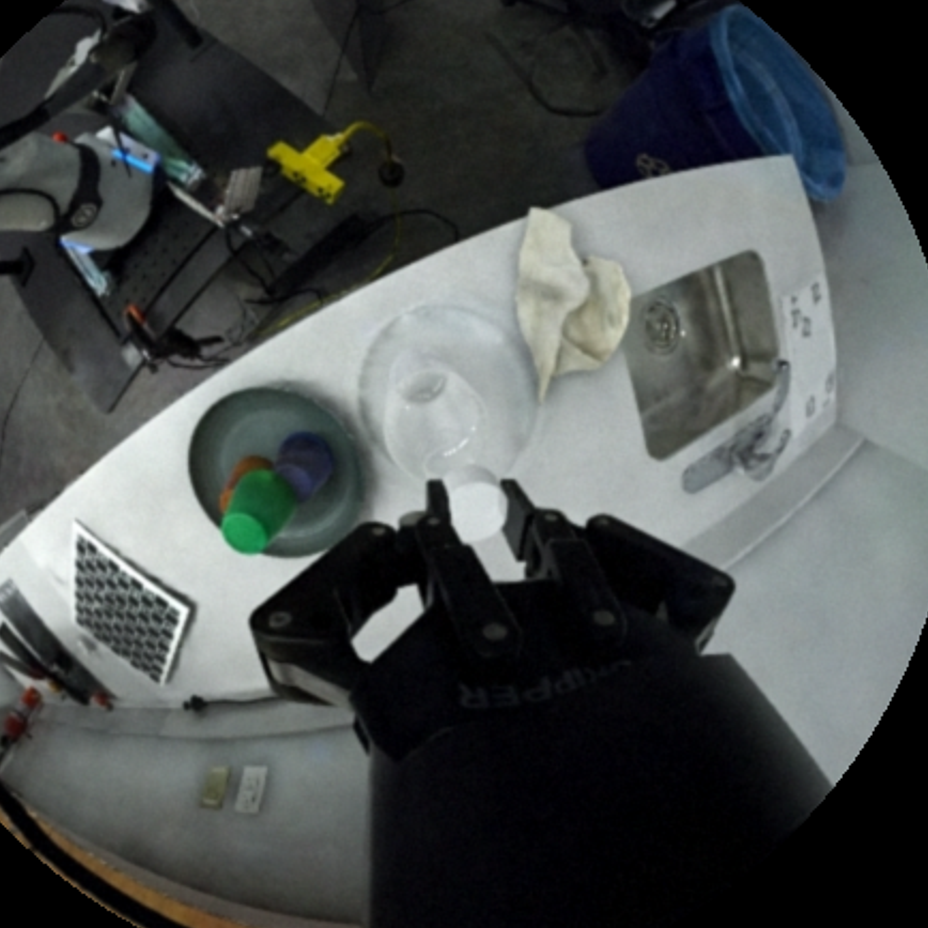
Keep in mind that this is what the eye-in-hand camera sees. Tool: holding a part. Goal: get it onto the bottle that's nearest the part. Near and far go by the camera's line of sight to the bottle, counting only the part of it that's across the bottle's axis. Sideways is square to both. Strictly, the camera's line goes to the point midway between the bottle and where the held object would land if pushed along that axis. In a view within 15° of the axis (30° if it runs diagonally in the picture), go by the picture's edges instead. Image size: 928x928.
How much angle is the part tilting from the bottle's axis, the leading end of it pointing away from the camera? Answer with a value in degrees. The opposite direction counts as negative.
-1
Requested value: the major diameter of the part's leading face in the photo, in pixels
64
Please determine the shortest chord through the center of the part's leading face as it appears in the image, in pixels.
55
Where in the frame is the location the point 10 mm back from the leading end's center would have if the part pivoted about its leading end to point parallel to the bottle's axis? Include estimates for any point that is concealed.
(472, 504)
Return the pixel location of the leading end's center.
(468, 493)
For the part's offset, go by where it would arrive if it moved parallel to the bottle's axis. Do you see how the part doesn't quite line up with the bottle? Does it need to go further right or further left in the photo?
It needs to go further left.
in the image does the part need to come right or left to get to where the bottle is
left
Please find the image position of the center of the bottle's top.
(446, 457)
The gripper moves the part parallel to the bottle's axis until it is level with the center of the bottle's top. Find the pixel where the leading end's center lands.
(456, 461)
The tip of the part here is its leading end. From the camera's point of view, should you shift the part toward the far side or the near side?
The near side
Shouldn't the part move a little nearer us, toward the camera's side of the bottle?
Yes
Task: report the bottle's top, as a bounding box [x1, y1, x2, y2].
[416, 428, 475, 484]
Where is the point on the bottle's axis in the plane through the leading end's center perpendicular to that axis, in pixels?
(456, 489)
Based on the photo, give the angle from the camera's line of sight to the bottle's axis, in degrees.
23
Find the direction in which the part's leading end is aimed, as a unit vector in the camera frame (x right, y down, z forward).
[-0.01, -0.35, 0.94]
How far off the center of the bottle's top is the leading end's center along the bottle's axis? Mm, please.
Hard to tell at this size: roughly 25 to 47 mm. A closer look would help.
